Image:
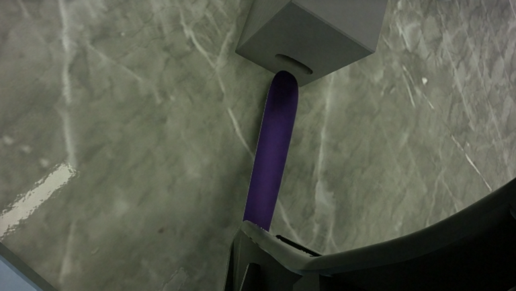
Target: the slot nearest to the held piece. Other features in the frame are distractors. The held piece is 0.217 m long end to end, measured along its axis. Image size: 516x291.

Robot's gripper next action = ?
Swing the held piece's rear end 3.8° to the left and 12.2° away from the viewer, pivoting on its leading end. Move the held piece 3 mm toward the viewer. Then push it straight in.
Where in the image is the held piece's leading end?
(288, 73)
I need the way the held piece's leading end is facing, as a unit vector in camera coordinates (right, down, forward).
[0.21, -0.87, 0.45]
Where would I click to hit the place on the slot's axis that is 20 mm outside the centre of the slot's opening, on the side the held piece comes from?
(283, 98)
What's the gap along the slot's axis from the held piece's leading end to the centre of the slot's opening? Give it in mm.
5 mm
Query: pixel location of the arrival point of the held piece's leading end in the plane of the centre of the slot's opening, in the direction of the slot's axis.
(290, 65)
